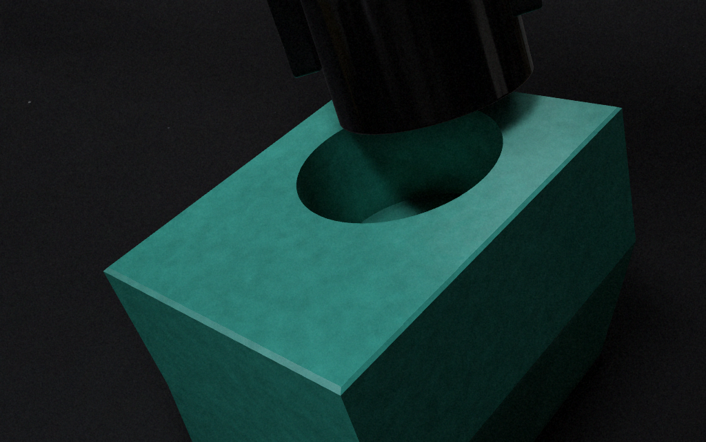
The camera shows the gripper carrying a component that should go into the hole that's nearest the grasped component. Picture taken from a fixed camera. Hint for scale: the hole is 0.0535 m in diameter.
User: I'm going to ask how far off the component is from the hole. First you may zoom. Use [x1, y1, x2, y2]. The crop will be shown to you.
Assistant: [270, 0, 690, 420]
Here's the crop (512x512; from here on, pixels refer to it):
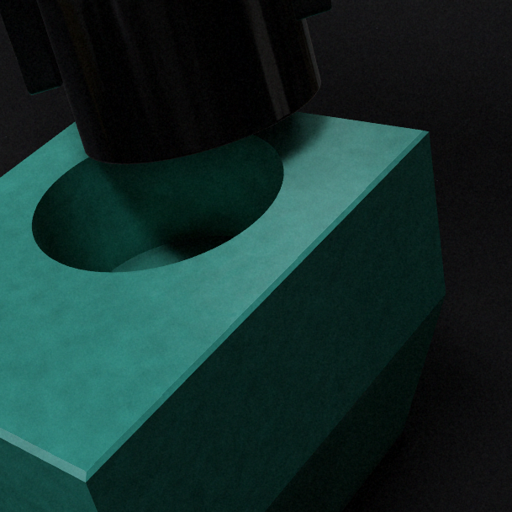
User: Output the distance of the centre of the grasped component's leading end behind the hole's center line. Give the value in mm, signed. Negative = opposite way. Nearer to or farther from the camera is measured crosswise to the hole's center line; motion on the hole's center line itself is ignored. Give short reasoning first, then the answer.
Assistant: Leading end at (200, 113), hole at (154, 193)
Gap along the axis ≈ 5.9 mm
Pushed straight in, it lands at (205, 136)
Its miss has a component of 41.0 px away from the viewer
Scale that way ≈ 2.29 px/mm
Offset = 41.0 / 2.29 = 17.9 mm
So: 17.9
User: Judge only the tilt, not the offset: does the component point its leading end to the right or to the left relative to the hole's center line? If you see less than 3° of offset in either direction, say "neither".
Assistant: neither
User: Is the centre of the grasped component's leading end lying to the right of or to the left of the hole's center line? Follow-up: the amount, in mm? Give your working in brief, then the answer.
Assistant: Leading end at (200, 113), hole at (154, 193)
Gap along the axis ≈ 5.9 mm
Pushed straight in, it lands at (205, 136)
Its miss has a component of 63.7 px to the right
Scale that way ≈ 4.7 px/mm
Offset = 63.7 / 4.7 = 13.6 mm
So: 13.6 mm right
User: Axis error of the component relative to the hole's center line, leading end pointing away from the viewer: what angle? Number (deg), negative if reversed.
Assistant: -10
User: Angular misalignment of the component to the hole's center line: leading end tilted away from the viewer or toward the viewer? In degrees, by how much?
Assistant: 10° toward
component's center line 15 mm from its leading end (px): (181, 47)
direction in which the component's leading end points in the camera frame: [0.30, 0.87, 0.39]
